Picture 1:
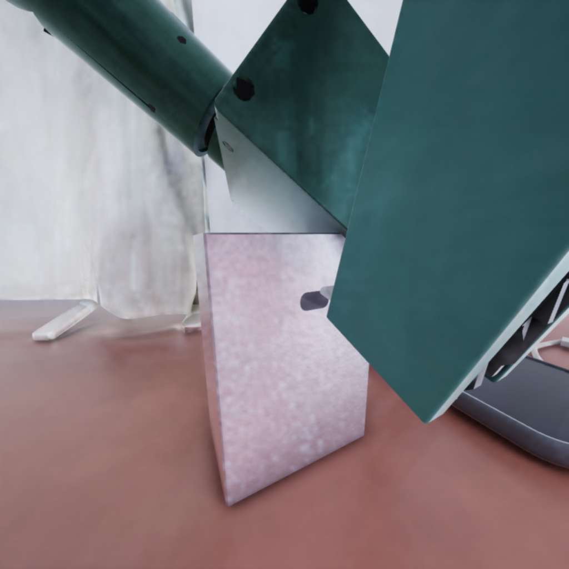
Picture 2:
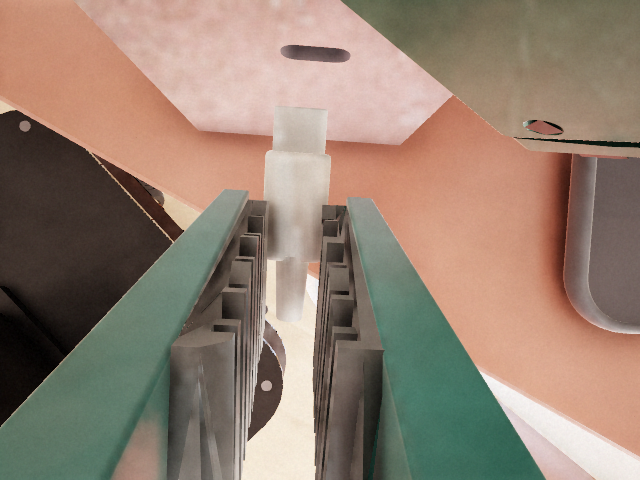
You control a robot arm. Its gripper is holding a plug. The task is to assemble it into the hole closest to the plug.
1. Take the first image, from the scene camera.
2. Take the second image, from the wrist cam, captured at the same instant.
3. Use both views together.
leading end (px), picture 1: (331,289)
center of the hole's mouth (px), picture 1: (315,300)
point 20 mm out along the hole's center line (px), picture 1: (357,318)
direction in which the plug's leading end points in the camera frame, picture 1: [-0.43, -0.38, 0.82]
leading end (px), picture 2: (301,107)
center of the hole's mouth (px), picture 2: (315,54)
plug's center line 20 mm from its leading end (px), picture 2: (293,234)
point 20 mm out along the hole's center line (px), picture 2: (307,173)
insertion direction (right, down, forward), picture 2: [0.07, -1.00, 0.00]
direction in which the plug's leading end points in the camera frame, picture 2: [0.07, -0.98, -0.21]
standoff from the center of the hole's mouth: 10.8 mm
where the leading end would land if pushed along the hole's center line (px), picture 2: (305,37)
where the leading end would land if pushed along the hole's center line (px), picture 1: (311,282)
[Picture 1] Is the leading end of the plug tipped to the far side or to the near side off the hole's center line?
near side
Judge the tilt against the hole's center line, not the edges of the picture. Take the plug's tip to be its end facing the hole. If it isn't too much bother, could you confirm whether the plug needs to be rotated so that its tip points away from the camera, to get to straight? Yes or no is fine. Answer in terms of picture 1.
Yes
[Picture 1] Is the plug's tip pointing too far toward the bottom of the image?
No
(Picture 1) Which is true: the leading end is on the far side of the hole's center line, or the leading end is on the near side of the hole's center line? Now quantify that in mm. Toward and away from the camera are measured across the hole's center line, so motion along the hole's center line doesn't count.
near side, 4.0 mm
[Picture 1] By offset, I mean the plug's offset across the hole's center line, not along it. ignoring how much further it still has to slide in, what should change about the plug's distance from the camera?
make it farther
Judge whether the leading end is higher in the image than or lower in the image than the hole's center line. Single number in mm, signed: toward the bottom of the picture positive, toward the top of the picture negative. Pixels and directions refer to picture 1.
-5.2
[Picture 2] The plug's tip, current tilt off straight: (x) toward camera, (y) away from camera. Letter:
x
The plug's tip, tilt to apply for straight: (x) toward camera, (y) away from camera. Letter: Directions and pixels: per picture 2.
y
